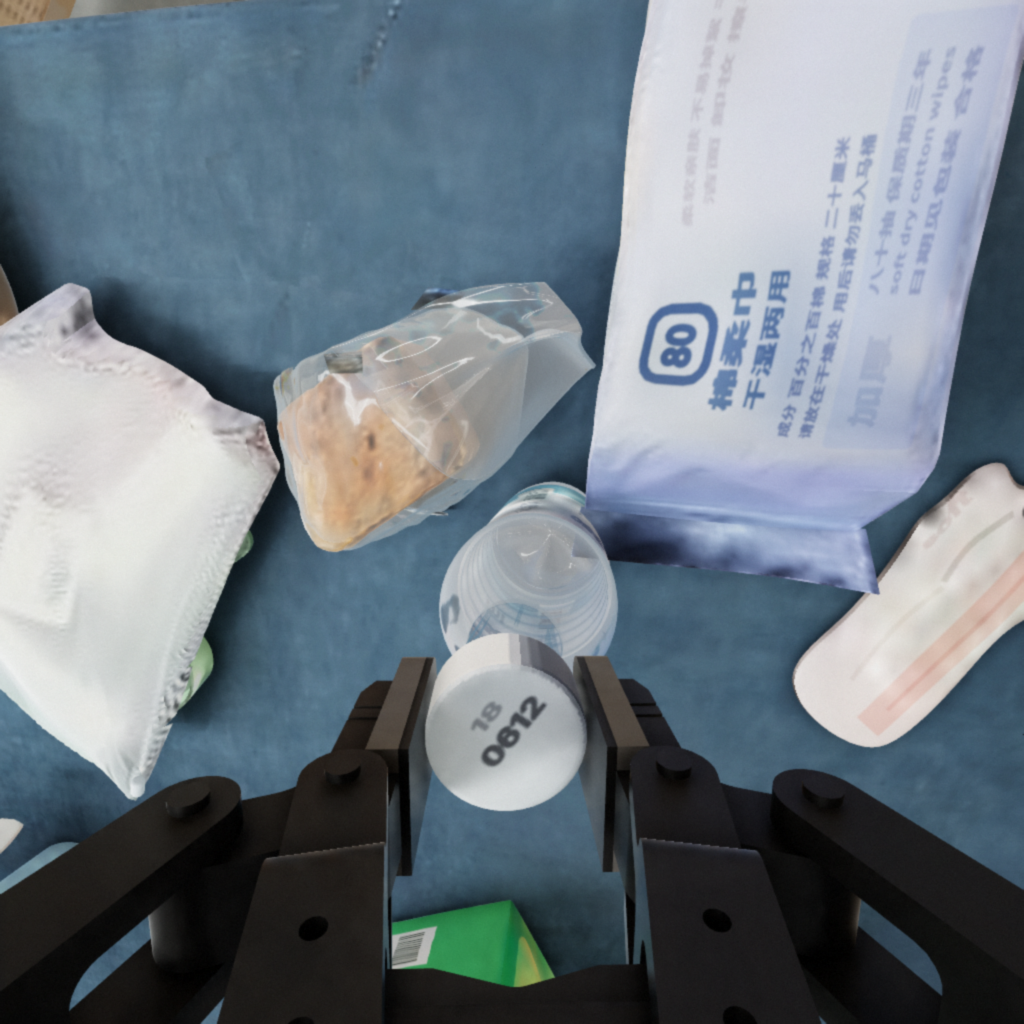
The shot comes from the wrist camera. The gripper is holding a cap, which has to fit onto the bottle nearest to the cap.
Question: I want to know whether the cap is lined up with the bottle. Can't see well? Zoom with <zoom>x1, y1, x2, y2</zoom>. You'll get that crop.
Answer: <zoom>340, 530, 600, 790</zoom>
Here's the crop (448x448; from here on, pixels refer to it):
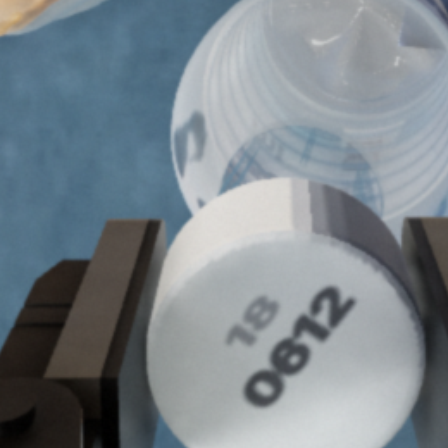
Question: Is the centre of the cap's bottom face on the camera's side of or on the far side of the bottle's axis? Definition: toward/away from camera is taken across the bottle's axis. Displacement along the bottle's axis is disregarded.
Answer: camera's side
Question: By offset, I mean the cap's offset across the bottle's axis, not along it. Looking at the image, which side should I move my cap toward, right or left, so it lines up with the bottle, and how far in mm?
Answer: Left, 2 mm
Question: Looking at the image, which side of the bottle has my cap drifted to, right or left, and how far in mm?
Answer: Right, 2 mm
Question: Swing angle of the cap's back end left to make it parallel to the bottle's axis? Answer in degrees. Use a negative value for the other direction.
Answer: +9
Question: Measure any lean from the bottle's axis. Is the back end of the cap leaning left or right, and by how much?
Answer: Right, 9°
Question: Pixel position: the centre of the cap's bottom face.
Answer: (285, 290)
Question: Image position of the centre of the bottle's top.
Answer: (288, 240)
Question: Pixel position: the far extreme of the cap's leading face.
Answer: (252, 398)
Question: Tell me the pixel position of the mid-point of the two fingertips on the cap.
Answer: (284, 314)
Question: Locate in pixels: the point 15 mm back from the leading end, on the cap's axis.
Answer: (286, 360)
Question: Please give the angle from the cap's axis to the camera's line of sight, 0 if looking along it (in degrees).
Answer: 29°
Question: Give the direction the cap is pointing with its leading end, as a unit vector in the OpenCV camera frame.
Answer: [-0.02, -0.19, 0.98]
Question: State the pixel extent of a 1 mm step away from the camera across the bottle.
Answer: 6.3
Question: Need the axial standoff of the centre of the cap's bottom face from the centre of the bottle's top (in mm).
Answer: 21 mm
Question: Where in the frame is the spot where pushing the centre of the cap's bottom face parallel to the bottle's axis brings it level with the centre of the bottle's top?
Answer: (307, 216)
